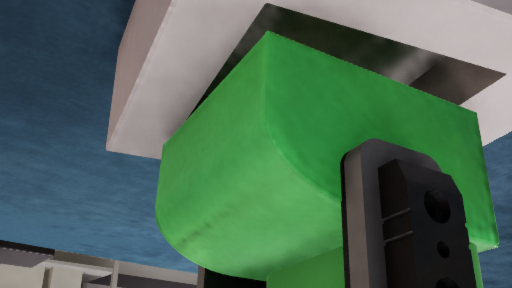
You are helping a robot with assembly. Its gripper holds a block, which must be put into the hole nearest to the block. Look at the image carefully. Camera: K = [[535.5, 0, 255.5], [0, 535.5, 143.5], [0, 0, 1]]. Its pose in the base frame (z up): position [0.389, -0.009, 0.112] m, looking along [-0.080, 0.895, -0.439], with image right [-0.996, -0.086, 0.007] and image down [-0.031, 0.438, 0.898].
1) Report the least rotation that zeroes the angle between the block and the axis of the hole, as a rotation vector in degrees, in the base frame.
[-1, -2, 0]
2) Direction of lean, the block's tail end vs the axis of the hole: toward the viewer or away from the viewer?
toward
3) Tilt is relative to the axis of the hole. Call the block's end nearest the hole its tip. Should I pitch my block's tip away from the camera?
No.
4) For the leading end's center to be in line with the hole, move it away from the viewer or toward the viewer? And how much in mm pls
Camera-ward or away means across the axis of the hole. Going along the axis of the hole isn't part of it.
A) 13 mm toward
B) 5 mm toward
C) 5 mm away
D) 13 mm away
B
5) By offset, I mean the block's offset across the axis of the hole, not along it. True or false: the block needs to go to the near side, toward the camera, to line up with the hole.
True
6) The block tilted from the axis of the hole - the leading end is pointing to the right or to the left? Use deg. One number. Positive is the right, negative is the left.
2
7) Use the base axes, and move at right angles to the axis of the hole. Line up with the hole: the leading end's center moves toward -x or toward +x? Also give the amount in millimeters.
-x, 4 mm
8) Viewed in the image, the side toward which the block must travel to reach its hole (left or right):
Right
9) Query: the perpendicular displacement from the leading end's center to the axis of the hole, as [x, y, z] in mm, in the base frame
[-3.6, -5.9, 0.0]
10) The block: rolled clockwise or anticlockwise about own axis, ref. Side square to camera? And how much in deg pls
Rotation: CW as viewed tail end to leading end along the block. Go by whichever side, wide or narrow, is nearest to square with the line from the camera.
clockwise, 34°
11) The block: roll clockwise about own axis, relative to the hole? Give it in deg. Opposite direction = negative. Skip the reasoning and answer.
5
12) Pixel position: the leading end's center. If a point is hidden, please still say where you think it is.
(308, 129)
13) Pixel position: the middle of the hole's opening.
(324, 108)
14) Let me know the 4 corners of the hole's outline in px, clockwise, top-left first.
(265, 2), (507, 74), (358, 170), (174, 137)
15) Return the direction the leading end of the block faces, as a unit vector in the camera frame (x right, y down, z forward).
[0.03, -0.89, 0.46]
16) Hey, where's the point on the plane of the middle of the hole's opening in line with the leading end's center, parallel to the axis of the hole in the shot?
(307, 118)
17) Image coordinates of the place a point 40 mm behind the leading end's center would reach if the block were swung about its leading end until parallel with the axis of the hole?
(316, 273)
